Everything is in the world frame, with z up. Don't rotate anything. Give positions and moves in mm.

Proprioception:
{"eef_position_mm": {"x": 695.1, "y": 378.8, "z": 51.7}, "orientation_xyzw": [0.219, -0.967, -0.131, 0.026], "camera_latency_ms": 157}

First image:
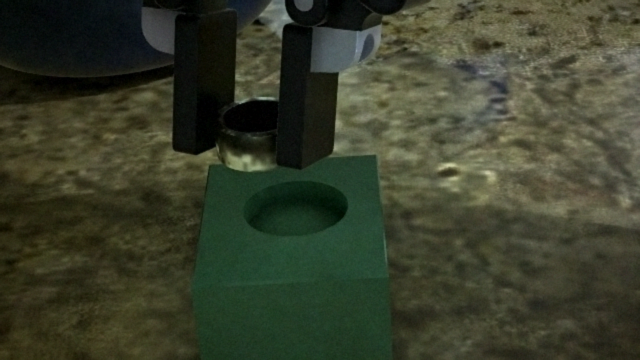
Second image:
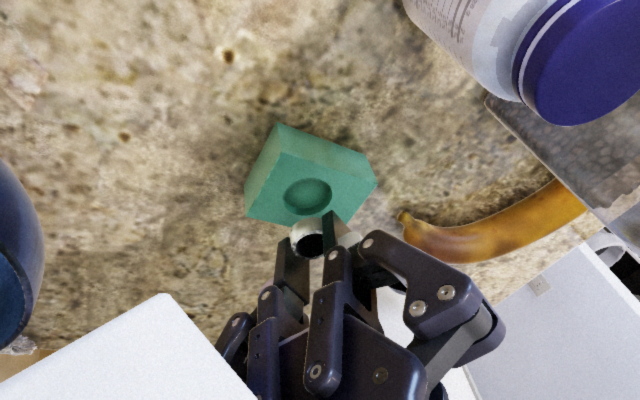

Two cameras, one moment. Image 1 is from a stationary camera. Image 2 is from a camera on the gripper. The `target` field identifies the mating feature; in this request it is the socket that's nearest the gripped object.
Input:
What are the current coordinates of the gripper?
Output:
{"x": 695.1, "y": 378.8, "z": 51.7}
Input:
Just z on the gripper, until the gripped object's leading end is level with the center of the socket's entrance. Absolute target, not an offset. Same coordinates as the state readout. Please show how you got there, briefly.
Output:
Now at {"x": 695.1, "y": 378.8, "z": 51.7}
Move by {"x": 0.0, "y": 0.0, "z": -20.0}
x: 695.1 + 0.0 = 695.1
y: 378.8 + 0.0 = 378.8
z: 51.7 - 20.0 = 31.7
So: {"x": 695.1, "y": 378.8, "z": 31.7}
